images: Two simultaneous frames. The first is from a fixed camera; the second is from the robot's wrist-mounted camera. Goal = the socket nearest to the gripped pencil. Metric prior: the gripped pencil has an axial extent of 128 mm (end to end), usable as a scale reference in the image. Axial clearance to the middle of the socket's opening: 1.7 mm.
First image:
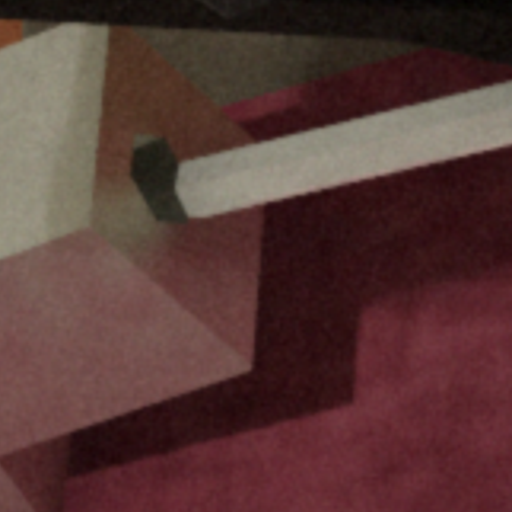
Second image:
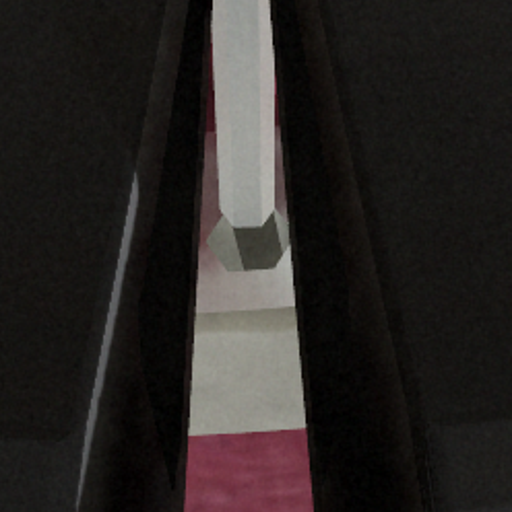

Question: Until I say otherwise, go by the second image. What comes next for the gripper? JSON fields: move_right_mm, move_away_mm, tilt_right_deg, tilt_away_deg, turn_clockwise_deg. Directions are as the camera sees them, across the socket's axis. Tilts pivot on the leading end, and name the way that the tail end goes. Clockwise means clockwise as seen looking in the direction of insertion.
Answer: {"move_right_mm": -0.4, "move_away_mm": -3.1, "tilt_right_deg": -7, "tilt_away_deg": 0, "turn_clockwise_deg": 0}

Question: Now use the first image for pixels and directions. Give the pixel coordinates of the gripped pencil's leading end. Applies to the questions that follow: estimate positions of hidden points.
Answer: (192, 189)

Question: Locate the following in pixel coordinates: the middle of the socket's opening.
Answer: (160, 179)

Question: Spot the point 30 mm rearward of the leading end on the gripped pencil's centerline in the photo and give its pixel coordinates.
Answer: (445, 128)

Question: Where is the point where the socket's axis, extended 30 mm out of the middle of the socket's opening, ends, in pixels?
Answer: (414, 85)

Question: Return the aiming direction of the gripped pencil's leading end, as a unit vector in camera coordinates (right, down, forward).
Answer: [-0.79, 0.20, 0.57]

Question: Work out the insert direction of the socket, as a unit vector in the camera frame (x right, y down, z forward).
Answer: [-0.80, 0.30, 0.51]

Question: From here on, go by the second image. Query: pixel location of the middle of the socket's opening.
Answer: (250, 238)

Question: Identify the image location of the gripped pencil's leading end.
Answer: (247, 209)

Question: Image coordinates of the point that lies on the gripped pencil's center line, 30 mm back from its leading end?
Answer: (243, 41)

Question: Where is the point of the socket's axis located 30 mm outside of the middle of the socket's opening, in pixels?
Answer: (211, 78)

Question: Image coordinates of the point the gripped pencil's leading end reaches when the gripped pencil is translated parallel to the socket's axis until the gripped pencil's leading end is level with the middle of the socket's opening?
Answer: (249, 216)

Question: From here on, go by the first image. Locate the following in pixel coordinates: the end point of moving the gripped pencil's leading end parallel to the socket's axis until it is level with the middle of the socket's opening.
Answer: (179, 194)

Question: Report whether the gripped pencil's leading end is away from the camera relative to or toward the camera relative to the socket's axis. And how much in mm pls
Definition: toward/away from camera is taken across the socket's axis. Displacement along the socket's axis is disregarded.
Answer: Away, 2.4 mm

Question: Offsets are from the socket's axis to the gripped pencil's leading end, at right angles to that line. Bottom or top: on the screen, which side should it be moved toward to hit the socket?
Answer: top
